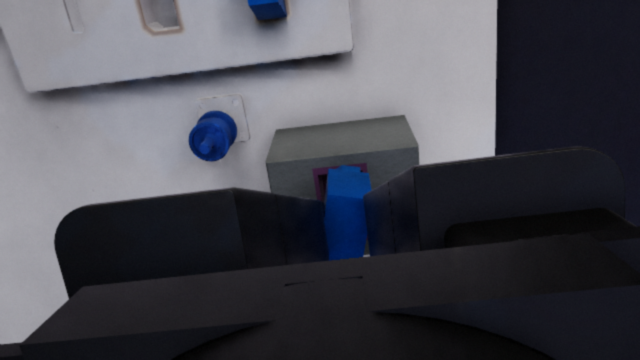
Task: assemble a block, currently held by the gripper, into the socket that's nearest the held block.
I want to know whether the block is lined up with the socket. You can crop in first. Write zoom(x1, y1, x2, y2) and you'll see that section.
zoom(250, 60, 450, 260)
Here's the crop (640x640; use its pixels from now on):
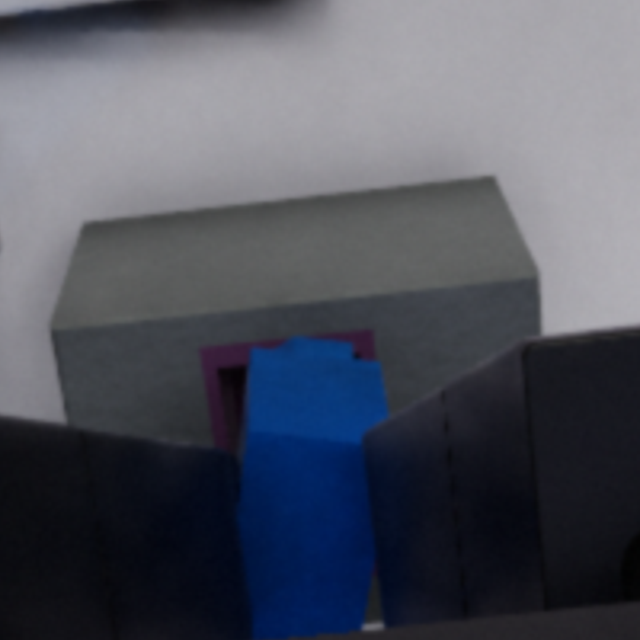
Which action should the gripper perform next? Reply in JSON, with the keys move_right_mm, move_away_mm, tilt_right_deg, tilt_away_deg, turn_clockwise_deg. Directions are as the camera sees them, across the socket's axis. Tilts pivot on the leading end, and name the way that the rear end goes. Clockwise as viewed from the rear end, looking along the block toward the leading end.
{"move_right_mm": -0.2, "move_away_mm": 6.9, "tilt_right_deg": 0, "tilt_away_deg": -1, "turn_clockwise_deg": -14}
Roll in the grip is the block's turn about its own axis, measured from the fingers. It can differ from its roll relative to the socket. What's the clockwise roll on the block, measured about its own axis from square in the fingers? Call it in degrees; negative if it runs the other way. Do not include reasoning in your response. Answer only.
+15
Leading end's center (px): (300, 415)
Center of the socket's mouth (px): (301, 464)
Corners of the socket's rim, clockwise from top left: (217, 368), (361, 352), (381, 555), (245, 569)
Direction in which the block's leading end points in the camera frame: [0.03, -0.41, 0.91]
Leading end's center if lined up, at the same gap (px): (302, 477)
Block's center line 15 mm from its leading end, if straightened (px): (304, 484)
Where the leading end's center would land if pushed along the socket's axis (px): (299, 402)
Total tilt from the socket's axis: 1°
